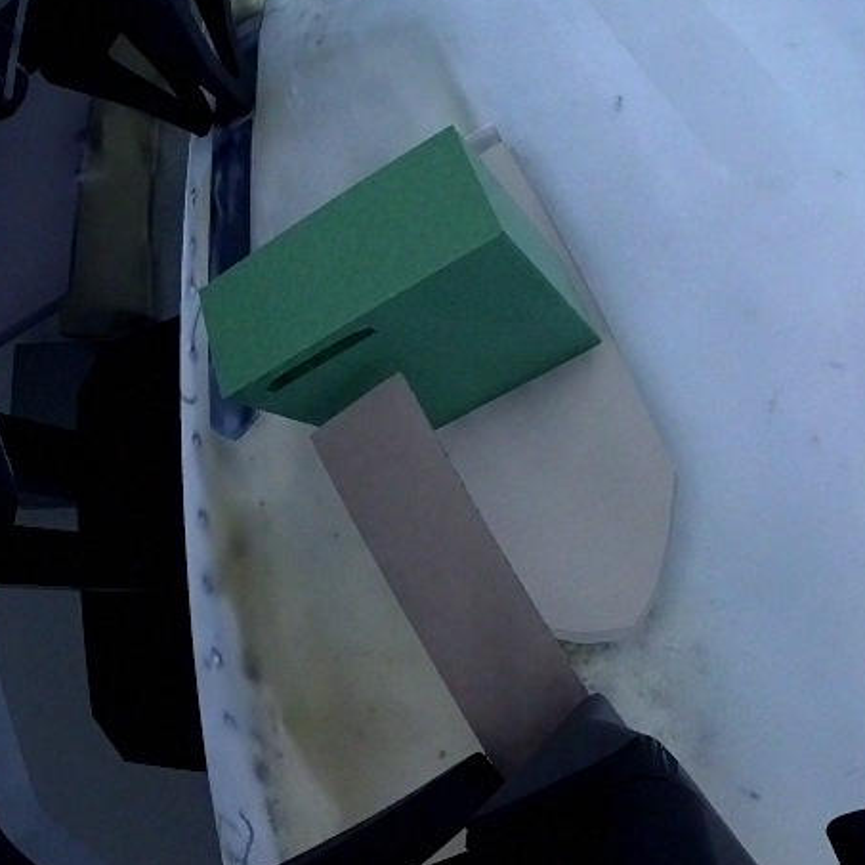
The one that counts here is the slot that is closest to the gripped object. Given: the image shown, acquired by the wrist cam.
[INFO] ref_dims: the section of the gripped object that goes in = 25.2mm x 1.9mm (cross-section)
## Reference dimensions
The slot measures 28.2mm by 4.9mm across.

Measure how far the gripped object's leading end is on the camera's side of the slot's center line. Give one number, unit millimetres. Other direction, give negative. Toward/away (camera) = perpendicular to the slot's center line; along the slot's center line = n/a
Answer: -5.5
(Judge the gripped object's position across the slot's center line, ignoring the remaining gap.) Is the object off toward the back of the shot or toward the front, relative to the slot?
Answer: Toward the back
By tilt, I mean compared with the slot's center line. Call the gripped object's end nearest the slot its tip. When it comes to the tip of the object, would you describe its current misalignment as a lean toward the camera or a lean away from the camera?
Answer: Toward
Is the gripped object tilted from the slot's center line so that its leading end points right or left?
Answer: left
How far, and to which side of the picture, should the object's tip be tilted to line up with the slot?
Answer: 9° to the right
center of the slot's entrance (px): x=317, y=360
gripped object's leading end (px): x=353, y=404
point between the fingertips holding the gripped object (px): x=550, y=749
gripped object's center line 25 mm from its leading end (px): x=409, y=507
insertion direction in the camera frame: [-0.36, -0.85, 0.38]
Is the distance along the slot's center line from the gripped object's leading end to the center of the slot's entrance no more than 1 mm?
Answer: no
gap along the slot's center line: 9.8 mm
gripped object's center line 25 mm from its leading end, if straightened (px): x=390, y=514
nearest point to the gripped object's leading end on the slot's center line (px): x=330, y=401
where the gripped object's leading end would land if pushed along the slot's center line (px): x=340, y=364
